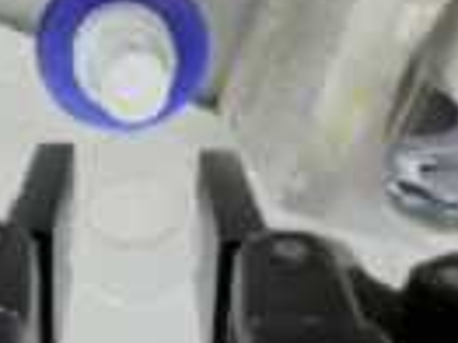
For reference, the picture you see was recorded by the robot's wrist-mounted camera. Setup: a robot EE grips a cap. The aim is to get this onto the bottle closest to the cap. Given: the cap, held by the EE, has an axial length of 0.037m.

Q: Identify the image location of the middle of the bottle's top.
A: (133, 88)
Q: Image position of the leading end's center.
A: (132, 190)
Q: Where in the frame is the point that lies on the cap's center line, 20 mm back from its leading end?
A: (133, 215)
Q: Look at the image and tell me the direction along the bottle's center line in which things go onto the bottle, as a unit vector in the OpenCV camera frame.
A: [-0.12, -0.34, 0.93]
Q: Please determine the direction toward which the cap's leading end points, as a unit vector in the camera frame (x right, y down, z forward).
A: [-0.07, -0.22, 0.97]
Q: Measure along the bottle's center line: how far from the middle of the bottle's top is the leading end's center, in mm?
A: Unclear when looking along the axis: about 25 to 44 mm. A side view would help.
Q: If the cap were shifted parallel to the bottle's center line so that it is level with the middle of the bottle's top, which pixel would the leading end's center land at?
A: (125, 148)
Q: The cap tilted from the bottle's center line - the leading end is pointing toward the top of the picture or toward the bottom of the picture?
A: Down
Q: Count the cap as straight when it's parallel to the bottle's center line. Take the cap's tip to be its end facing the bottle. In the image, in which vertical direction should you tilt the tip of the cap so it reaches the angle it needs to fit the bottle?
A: Up
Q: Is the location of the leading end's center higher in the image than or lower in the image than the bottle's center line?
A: Lower
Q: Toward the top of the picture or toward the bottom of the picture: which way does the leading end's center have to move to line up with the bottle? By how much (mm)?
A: 14.1 mm up
